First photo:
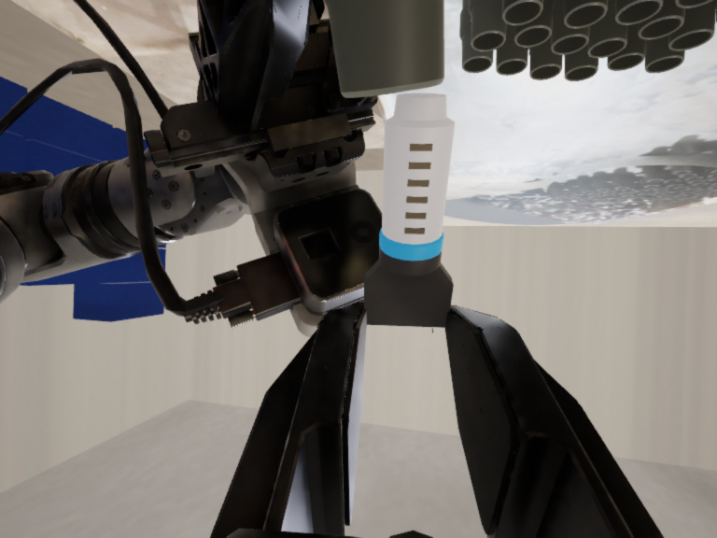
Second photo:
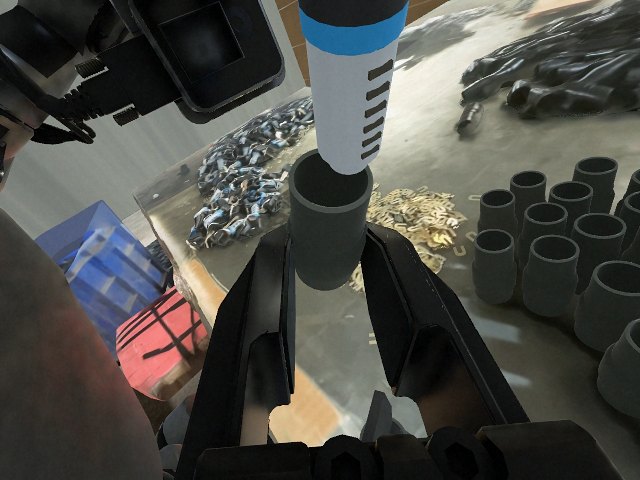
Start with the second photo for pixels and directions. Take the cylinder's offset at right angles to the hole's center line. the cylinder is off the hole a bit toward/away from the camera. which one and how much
away, 4.6 mm
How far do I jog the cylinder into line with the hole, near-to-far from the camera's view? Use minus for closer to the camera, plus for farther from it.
-4.6 mm
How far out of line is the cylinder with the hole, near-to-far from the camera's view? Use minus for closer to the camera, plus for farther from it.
+4.6 mm
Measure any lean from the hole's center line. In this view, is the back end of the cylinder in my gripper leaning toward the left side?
Yes
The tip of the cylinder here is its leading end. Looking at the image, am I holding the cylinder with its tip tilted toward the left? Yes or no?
No
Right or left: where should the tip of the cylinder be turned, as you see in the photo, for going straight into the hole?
left
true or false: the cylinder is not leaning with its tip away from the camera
false
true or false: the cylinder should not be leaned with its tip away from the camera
true
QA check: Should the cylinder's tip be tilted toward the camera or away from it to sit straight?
The tip should be tilted 6° toward the camera.
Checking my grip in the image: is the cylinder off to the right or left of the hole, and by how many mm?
Right, 3.7 mm
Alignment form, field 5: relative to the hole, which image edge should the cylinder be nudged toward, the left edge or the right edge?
Left edge
